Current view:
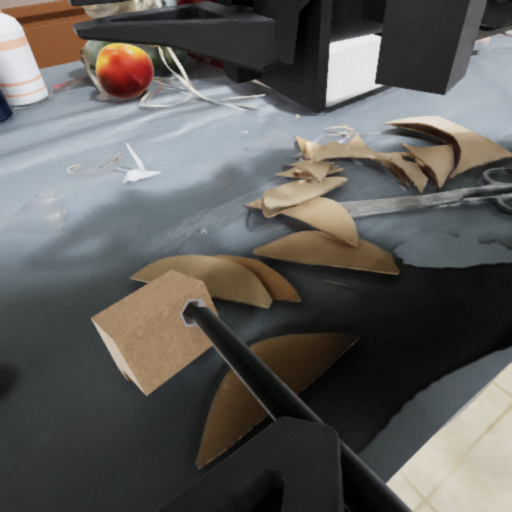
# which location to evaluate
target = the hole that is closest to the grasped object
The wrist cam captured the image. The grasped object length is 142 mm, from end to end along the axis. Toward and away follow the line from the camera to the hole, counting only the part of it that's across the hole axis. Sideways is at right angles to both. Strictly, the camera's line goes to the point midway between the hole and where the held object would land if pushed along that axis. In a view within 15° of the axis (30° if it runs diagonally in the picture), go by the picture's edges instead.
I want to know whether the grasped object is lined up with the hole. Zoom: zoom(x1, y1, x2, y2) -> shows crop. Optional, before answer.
zoom(160, 260, 280, 380)
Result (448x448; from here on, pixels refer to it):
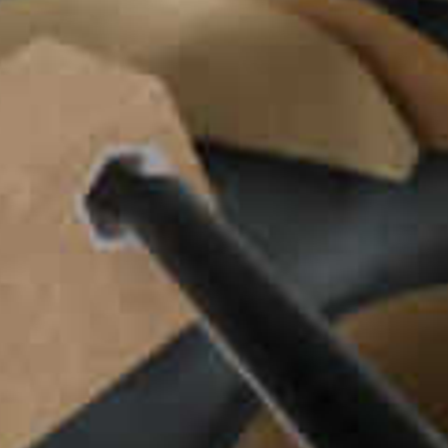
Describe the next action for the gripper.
Tilt the grasped object's tail end 9° toward the top of the picture and 7° away from the viewer, pivoting on its leading end. Move the grasped object 5 mm away from the viewer. Then slide it straight in.
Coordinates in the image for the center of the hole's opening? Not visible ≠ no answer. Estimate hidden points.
(128, 196)
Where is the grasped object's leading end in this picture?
(153, 205)
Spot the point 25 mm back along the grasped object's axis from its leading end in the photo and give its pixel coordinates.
(235, 296)
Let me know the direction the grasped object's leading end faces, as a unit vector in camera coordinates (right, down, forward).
[-0.45, -0.22, 0.87]
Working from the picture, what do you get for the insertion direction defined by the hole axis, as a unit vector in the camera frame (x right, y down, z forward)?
[-0.61, -0.14, 0.78]
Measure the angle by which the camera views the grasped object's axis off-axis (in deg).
29
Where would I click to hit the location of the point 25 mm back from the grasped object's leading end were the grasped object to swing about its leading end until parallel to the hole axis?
(278, 271)
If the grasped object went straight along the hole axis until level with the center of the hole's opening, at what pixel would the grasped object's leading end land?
(100, 177)
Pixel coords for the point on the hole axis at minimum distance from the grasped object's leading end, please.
(182, 224)
